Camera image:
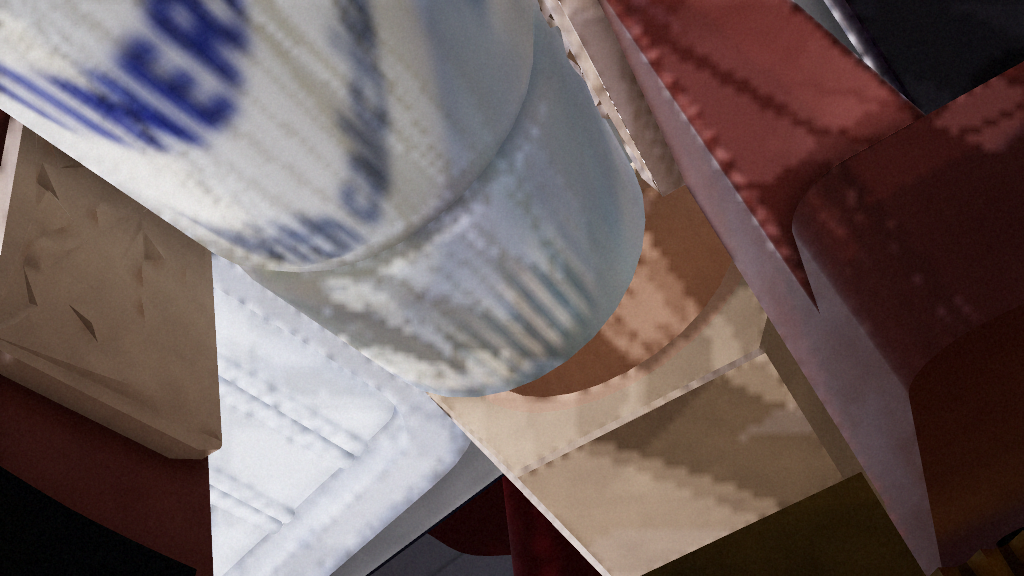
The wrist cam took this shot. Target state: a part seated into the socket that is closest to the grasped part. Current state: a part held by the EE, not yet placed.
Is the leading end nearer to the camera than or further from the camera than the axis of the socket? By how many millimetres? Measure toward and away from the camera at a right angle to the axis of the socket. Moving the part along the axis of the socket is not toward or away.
9.5 mm nearer
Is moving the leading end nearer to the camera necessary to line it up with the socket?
No
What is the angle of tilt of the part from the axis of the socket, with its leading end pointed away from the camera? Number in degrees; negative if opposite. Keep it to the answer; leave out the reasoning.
23
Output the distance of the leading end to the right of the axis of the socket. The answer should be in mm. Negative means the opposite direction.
-9.2
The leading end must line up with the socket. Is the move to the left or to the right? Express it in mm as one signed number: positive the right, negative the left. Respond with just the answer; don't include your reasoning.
9.2
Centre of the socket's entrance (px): (599, 282)
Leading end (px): (498, 254)
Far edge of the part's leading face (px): (437, 170)
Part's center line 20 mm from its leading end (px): (422, 171)
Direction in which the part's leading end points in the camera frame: [0.43, 0.45, 0.78]
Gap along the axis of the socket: 19.2 mm
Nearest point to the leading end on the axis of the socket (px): (533, 191)
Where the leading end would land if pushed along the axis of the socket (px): (571, 346)
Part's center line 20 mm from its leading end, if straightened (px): (408, 141)
